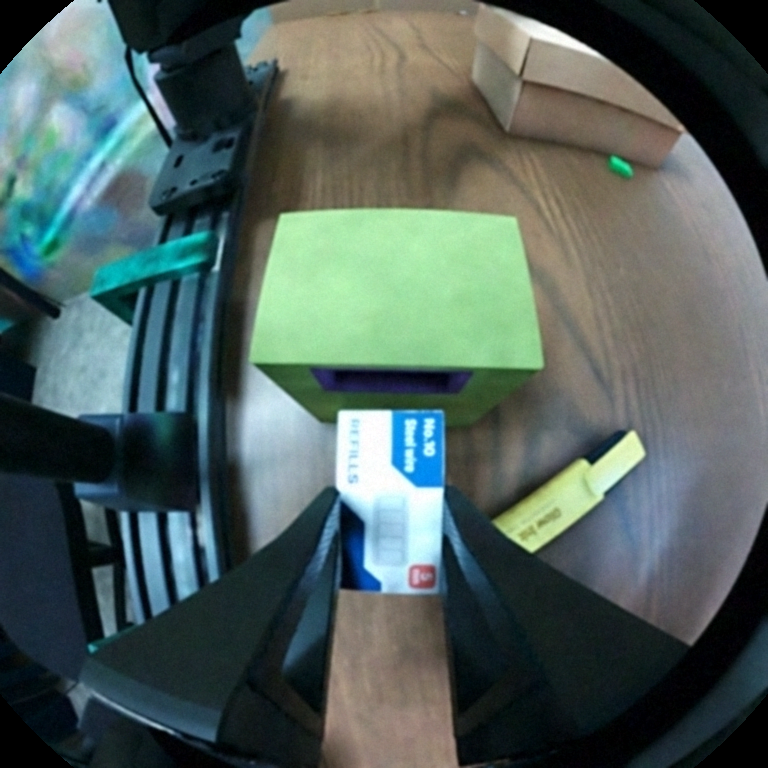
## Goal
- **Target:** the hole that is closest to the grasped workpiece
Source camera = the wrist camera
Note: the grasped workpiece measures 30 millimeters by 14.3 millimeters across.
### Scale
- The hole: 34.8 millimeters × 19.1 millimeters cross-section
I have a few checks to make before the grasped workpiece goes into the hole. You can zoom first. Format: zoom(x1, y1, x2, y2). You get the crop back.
zoom(260, 300, 600, 640)
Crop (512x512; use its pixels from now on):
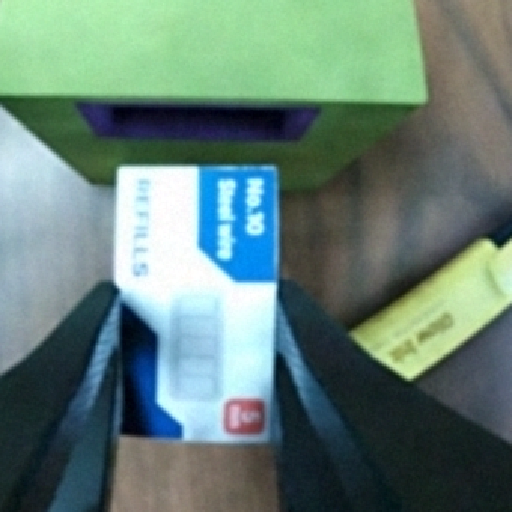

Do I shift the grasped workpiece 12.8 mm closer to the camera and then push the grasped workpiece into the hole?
Not yet. Tilt the grasped workpiece's rear end 3° closer to the camera, pivoting on its leading end. Roll it 5° clockwise, as seen from its rear end. Then make that move, and guide it straight in.

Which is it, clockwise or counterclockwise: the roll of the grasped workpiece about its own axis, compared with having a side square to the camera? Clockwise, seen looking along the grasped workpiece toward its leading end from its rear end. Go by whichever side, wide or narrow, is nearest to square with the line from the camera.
Counterclockwise

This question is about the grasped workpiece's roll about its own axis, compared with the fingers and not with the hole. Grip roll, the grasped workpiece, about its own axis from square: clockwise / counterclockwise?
Counterclockwise
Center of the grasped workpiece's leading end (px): [199, 171]
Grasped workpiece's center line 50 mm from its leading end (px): [195, 415]
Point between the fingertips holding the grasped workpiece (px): [195, 304]
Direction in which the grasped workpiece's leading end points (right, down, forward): [0.02, -0.97, 0.23]

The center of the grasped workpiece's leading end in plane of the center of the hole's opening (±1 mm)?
No
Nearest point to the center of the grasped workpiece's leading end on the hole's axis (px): [197, 157]
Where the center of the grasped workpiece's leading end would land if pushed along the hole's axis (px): [200, 142]
